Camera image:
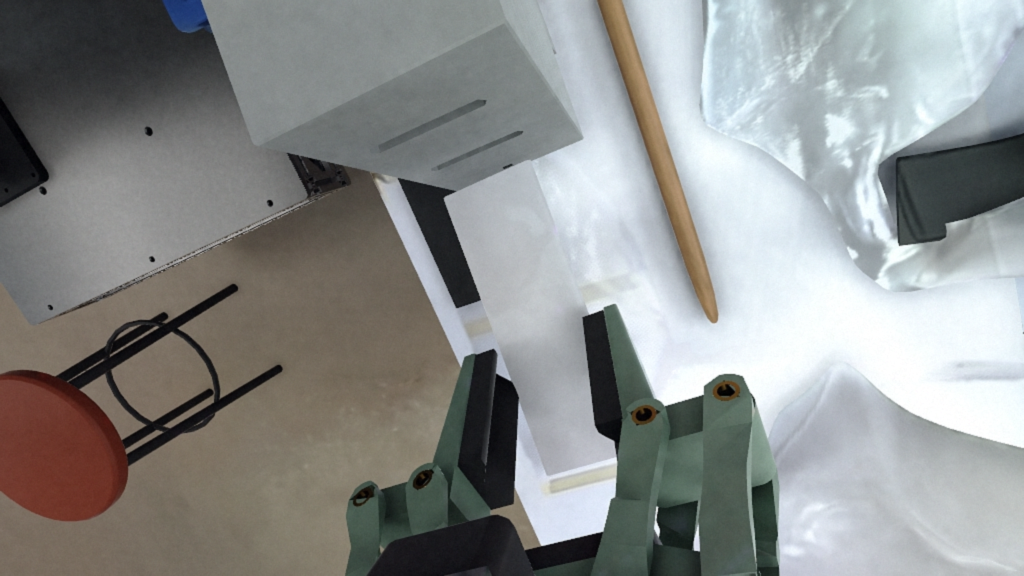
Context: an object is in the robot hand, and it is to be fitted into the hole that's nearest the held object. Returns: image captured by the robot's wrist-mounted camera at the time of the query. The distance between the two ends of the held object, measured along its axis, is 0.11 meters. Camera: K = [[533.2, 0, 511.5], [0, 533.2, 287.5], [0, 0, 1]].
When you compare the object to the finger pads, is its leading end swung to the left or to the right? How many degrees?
0 deg

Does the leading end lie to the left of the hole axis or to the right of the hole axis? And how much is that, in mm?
left, 0.1 mm
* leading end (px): (485,179)
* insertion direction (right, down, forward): [-0.34, -0.94, -0.01]
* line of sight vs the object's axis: 76 deg
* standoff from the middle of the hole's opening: 11.1 mm

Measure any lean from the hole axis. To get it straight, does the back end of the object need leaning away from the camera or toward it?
Away from the camera

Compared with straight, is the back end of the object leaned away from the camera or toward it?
Toward the camera

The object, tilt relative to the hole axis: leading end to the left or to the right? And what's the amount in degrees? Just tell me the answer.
left, 1 deg
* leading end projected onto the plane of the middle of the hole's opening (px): (475,150)
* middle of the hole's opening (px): (476,151)
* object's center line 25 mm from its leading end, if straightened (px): (508,243)
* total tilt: 3 deg
